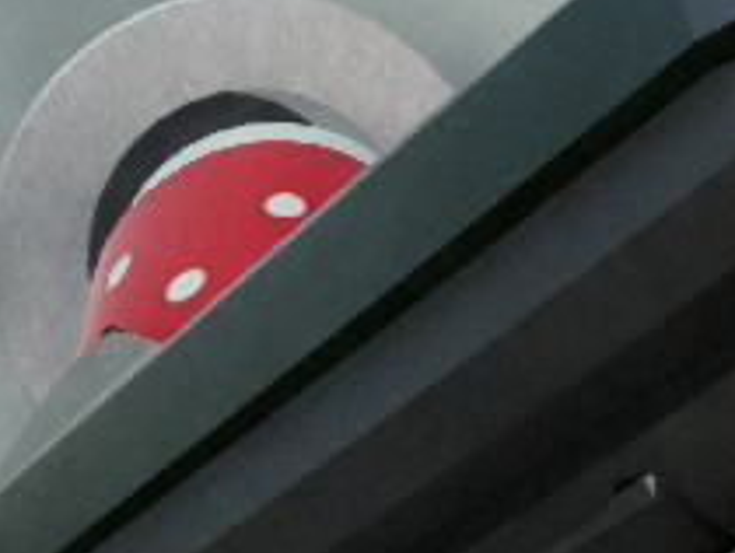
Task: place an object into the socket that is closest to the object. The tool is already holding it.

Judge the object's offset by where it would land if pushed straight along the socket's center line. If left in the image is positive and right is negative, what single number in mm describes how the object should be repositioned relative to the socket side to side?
+1 mm

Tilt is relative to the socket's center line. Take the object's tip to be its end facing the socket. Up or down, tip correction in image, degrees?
Down 25°

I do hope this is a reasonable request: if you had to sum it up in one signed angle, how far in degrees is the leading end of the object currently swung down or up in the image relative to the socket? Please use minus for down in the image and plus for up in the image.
+25°

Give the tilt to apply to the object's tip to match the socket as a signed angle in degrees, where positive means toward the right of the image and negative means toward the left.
-9°
